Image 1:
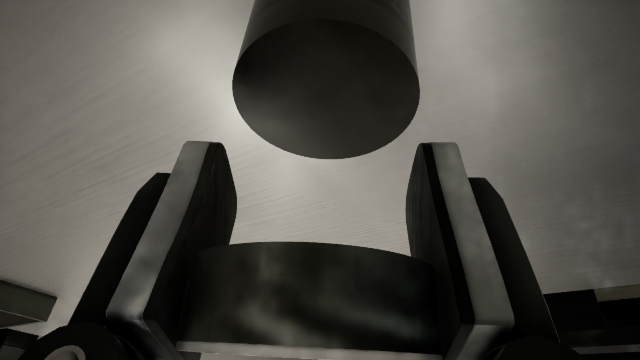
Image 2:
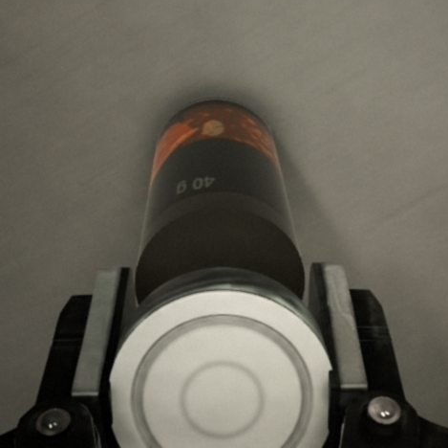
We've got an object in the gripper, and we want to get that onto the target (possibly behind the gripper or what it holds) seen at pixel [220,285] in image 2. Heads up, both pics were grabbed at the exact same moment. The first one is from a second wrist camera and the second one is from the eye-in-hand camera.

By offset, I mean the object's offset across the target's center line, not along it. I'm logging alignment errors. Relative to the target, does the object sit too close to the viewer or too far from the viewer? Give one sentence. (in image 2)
It sits too close to the viewer.
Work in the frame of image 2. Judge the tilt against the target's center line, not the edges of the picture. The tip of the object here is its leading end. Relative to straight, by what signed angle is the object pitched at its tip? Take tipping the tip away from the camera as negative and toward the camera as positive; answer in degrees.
-10°
